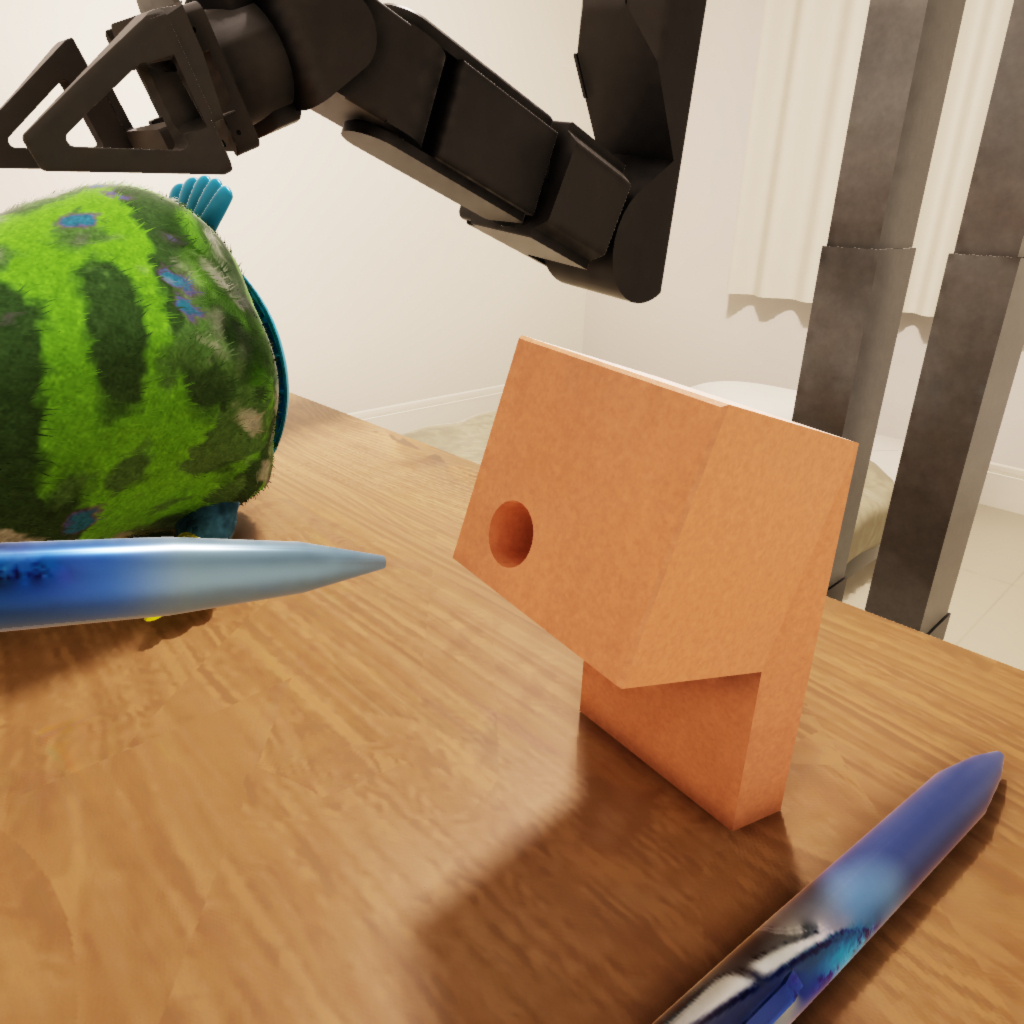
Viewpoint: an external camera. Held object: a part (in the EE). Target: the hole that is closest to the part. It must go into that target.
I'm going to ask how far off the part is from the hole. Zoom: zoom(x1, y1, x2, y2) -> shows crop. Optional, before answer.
zoom(120, 310, 600, 790)
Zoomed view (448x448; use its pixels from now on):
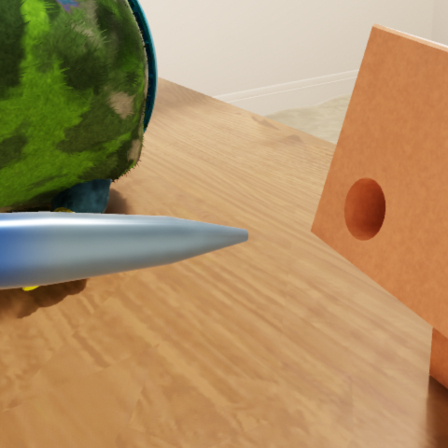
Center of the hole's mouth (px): (364, 209)

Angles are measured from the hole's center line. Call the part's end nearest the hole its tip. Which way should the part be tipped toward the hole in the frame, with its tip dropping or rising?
dropping

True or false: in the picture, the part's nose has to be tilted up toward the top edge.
False

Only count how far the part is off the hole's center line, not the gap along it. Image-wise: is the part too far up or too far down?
Too far down

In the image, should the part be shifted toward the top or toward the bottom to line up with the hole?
Toward the top
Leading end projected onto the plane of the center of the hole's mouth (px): (379, 239)
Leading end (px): (245, 235)
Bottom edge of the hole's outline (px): (362, 240)
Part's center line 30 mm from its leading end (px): (45, 248)
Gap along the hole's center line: 29.0 mm

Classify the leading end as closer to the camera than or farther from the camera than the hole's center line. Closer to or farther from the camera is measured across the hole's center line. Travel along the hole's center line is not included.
Closer

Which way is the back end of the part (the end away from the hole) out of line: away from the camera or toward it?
Away from the camera
